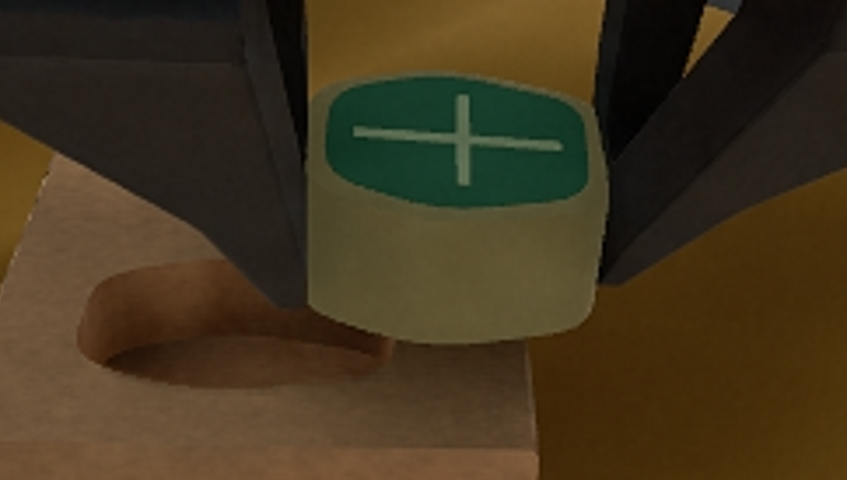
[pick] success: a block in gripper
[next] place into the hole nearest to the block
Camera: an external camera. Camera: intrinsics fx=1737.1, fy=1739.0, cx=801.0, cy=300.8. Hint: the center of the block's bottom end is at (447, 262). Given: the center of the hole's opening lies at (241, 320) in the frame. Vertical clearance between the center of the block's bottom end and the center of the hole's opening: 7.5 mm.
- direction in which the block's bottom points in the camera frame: [-0.20, 0.73, 0.65]
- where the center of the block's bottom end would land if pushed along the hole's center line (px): (444, 323)

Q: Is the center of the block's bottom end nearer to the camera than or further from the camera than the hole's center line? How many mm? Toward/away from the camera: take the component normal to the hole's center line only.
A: further, 0.4 mm

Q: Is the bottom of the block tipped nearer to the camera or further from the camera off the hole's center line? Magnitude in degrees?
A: further, 12°

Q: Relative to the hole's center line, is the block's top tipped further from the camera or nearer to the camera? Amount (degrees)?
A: nearer, 12°
